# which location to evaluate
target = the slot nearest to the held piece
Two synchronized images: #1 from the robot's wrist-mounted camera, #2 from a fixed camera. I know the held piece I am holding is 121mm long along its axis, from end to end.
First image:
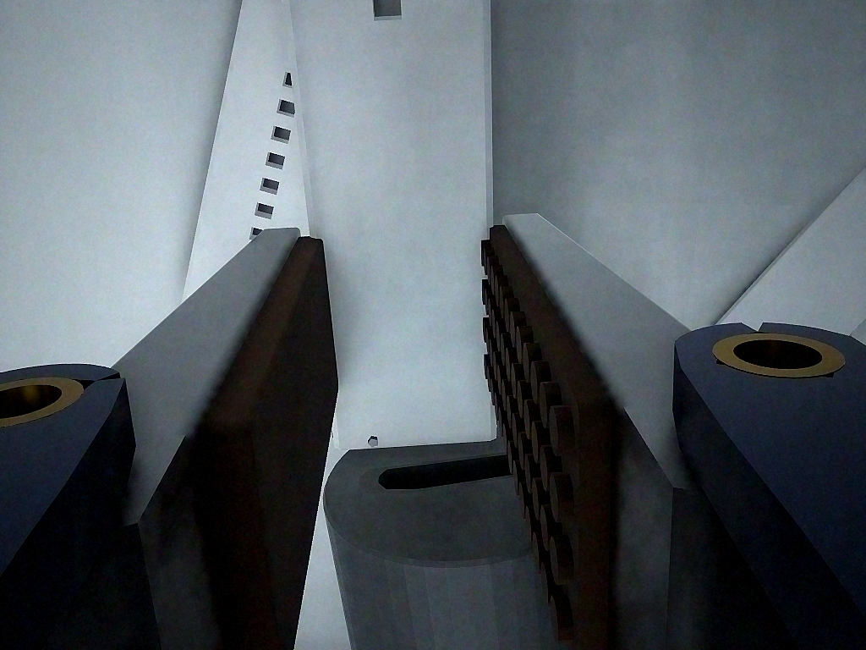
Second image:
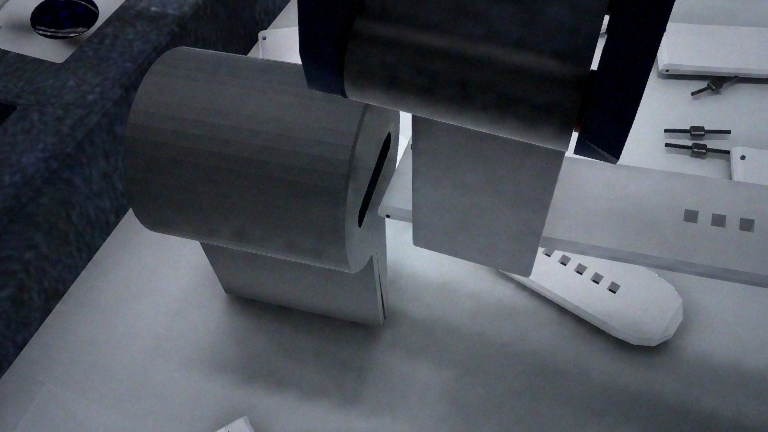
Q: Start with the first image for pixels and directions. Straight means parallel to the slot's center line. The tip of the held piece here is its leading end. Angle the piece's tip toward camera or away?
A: toward
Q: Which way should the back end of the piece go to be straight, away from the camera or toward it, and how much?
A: Away from the camera, 6 degrees.
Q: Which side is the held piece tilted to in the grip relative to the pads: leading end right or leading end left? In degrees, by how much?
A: 0°
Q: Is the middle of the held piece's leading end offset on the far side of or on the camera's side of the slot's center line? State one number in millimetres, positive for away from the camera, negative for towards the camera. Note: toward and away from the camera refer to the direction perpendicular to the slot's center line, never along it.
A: 5
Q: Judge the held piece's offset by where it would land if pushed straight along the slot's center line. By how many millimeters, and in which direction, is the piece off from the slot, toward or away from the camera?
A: 5 mm away from the camera
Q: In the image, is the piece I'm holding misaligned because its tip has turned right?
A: No
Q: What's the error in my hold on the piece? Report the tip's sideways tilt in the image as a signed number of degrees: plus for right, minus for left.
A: -4°
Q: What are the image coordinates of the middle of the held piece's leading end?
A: (415, 442)
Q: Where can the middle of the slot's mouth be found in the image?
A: (465, 471)
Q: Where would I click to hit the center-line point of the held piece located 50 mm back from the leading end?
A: (390, 56)
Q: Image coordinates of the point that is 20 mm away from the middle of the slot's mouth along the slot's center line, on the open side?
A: (448, 328)
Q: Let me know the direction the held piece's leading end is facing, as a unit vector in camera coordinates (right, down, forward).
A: [0.04, 0.89, 0.45]
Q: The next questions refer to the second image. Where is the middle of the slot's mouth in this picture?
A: (375, 176)
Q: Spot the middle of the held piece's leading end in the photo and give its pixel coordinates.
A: (396, 172)
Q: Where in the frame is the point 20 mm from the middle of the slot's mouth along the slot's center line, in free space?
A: (479, 194)
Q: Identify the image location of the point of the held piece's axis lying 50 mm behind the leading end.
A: (660, 216)
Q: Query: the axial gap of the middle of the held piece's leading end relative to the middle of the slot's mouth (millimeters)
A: 2 mm
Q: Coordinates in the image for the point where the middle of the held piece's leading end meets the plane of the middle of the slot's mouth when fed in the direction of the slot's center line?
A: (385, 170)
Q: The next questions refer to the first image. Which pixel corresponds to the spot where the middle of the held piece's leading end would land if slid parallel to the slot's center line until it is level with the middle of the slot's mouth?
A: (417, 456)
